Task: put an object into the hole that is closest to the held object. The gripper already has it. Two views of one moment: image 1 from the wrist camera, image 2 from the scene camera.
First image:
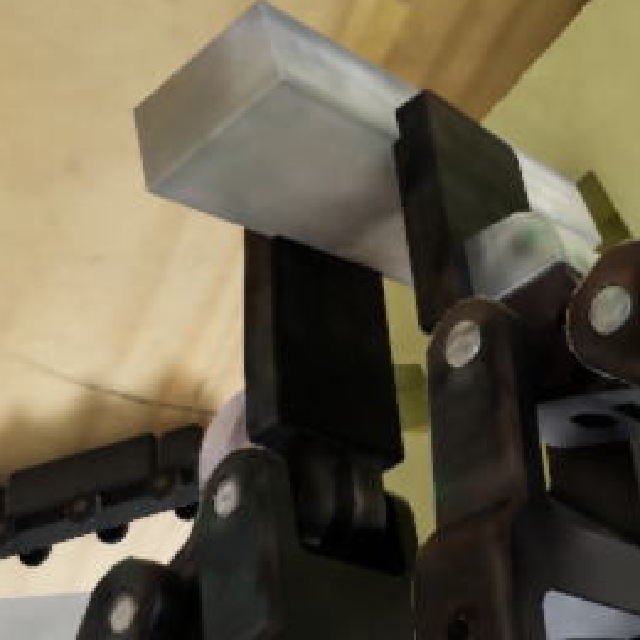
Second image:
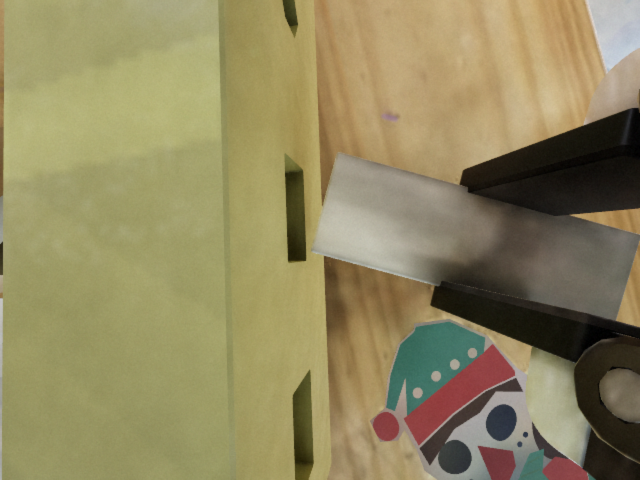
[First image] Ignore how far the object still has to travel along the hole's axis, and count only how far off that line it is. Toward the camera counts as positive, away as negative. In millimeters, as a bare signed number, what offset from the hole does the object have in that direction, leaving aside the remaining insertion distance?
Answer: -2
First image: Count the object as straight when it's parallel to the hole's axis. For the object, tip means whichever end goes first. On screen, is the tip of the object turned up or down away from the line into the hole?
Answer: down
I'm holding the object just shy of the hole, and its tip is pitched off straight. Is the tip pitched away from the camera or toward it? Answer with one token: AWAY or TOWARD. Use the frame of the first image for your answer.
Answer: AWAY
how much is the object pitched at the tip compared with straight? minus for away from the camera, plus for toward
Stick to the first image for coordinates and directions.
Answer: -10°
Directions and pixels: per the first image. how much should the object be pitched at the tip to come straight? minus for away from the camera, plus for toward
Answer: +10°
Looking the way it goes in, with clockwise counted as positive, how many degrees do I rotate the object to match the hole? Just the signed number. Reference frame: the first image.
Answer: +2
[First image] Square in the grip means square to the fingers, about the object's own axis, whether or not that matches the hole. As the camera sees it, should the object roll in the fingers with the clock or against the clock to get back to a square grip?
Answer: with the clock
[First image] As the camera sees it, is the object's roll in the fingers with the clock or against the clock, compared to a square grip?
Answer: against the clock
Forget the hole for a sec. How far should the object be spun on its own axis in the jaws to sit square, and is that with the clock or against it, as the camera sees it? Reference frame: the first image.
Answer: 4 degrees with the clock
